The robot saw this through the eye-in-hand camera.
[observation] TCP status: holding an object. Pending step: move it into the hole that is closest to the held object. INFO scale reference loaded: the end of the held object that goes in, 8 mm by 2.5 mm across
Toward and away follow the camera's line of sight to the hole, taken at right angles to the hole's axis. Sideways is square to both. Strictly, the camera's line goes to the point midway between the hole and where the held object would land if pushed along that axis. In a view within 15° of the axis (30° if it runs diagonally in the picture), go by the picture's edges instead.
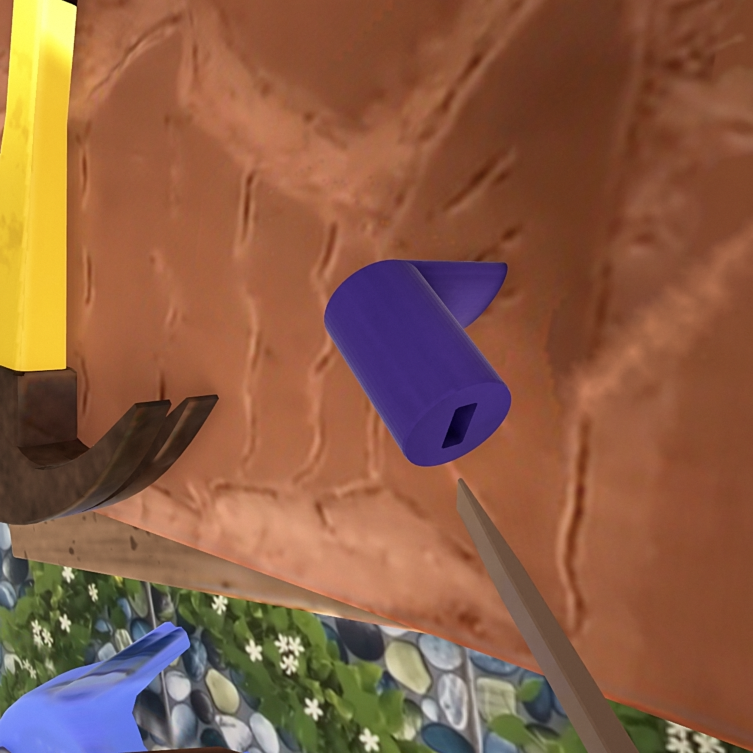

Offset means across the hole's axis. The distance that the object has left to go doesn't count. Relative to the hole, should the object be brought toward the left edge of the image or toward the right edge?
It should be brought toward the right edge.
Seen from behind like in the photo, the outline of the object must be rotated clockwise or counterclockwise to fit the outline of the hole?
clockwise
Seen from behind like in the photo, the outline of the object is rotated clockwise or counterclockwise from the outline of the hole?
counterclockwise
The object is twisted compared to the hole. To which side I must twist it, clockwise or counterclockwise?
Clockwise
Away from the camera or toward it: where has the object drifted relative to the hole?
Away from it
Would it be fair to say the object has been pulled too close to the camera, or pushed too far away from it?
pushed
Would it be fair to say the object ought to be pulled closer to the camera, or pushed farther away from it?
pulled
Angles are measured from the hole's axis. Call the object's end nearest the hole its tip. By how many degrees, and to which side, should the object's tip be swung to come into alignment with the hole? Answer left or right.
2.0 degrees, left
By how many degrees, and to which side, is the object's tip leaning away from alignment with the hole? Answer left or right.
2.0 degrees, right
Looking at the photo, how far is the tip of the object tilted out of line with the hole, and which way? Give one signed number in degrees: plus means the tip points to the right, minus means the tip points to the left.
2.0°
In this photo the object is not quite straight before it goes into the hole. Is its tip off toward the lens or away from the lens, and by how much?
Away from the lens, 4.5°
